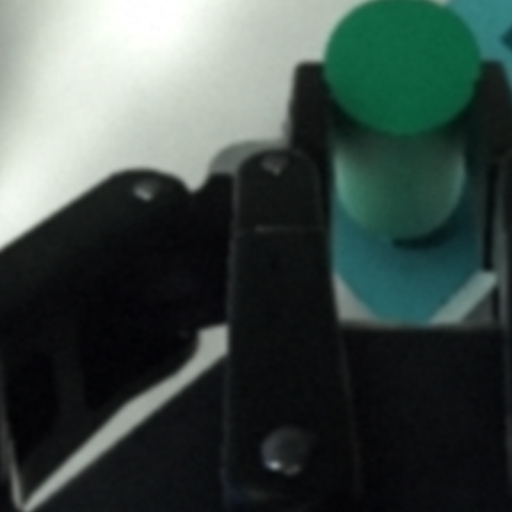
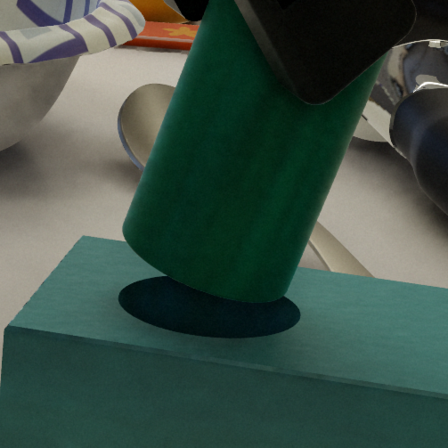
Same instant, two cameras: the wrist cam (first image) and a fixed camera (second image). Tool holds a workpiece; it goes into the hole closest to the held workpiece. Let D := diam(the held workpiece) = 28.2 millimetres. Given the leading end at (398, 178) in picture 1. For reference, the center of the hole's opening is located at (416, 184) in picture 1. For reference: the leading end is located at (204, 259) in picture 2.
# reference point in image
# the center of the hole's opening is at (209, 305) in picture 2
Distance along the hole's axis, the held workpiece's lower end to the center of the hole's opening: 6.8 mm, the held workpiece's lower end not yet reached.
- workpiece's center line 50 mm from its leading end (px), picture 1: (401, 81)
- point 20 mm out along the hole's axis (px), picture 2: (221, 185)
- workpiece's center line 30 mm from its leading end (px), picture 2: (272, 90)
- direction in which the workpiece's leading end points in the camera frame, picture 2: [-0.33, 0.88, 0.34]
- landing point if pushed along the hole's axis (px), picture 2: (200, 299)
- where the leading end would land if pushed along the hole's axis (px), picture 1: (403, 183)

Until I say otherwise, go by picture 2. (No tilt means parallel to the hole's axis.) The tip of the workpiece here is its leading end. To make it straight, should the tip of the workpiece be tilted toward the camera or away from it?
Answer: The tip should be tilted 3° toward the camera.

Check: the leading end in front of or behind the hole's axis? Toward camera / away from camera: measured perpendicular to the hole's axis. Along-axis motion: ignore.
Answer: behind

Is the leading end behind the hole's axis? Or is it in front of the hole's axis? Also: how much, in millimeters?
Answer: behind, 2.5 mm

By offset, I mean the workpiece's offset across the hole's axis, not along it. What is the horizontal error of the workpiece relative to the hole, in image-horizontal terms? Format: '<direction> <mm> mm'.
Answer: left 1.5 mm

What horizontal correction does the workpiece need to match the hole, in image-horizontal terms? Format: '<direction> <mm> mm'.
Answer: right 1.5 mm

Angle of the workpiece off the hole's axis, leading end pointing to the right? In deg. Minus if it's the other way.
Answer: -15

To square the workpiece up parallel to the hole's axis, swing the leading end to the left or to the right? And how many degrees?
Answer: right, 15 degrees

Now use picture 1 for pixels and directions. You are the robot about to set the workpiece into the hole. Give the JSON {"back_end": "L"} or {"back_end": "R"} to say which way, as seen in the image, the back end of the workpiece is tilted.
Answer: {"back_end": "R"}

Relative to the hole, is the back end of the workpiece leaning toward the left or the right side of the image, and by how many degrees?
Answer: Toward the right side, 12 degrees

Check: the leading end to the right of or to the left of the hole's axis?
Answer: left
